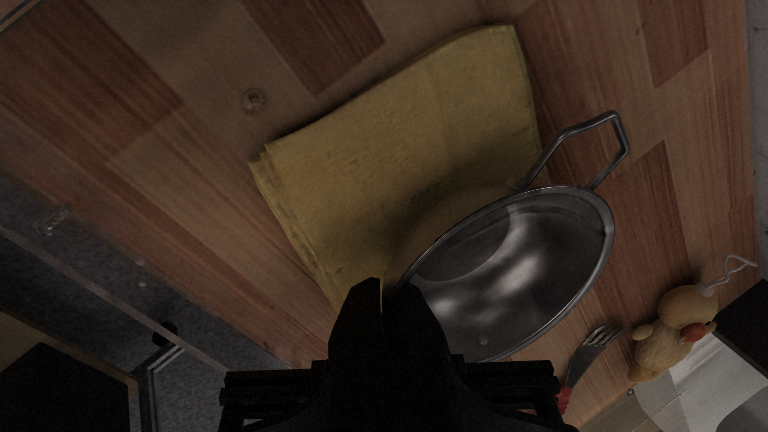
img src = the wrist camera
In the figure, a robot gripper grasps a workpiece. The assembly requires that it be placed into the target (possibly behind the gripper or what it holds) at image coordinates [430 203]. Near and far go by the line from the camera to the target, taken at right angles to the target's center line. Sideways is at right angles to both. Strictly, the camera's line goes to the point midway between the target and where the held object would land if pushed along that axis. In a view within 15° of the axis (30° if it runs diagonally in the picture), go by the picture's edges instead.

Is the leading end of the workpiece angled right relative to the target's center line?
Yes

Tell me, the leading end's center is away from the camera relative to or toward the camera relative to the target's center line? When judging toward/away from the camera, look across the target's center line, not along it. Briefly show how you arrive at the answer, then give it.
Leading end at (460, 240), target at (430, 203)
Gap along the axis ≈ 5.3 mm
Pushed straight in, it lands at (454, 233)
Its miss has a component of 38.6 px away from the camera
Scale that way ≈ 1.78 px/mm
Offset = 38.6 / 1.78 = 21.7 mm
Answer: Away

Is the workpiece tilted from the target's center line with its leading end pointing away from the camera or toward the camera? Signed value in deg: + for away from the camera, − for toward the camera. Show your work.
If it were straight, the workpiece would be seen about 48° from end-on
It's seen about 55° from end-on
Its tail end leans 55 - 48 = 7° away from the camera, so its leading end points toward the camera
Answer: -7
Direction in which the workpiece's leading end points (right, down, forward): [-0.39, -0.63, 0.67]
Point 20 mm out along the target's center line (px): (455, 231)
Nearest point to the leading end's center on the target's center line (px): (436, 210)
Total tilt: 8°
